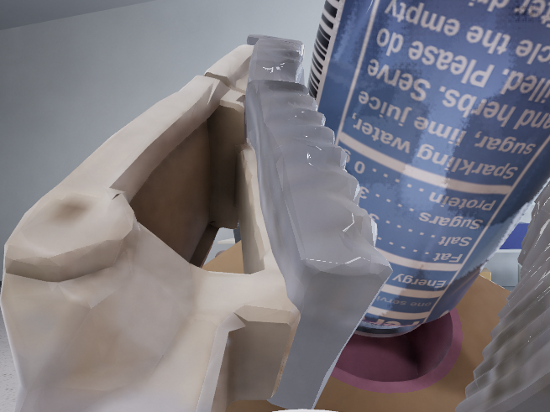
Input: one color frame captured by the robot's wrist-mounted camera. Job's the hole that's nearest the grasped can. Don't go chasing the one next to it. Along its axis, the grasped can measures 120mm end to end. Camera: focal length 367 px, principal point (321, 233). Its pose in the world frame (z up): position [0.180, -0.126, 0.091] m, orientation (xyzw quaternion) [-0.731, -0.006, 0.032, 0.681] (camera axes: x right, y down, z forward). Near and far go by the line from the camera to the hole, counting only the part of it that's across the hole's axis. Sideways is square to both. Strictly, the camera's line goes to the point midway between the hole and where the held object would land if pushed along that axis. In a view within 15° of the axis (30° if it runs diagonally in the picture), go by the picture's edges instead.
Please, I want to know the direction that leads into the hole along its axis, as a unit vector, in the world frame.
[-0.27, 0.55, -0.79]
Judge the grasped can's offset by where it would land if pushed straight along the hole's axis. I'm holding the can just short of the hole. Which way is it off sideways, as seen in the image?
Left.
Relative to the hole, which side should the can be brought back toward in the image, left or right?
Right
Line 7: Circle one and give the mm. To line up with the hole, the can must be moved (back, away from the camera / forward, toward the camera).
Back, away from the camera, 3.2 mm
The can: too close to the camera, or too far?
Too close
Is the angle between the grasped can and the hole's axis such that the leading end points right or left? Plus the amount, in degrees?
Left, 1 deg
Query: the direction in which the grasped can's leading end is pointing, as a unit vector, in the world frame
[-0.29, 0.55, -0.78]
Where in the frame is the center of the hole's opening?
(368, 299)
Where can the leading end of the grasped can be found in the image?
(360, 273)
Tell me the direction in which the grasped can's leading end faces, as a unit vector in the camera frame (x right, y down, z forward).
[-0.23, 0.75, 0.62]
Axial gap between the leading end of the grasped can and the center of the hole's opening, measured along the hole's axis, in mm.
13.5 mm
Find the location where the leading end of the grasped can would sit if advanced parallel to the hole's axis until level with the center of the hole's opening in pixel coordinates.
(351, 297)
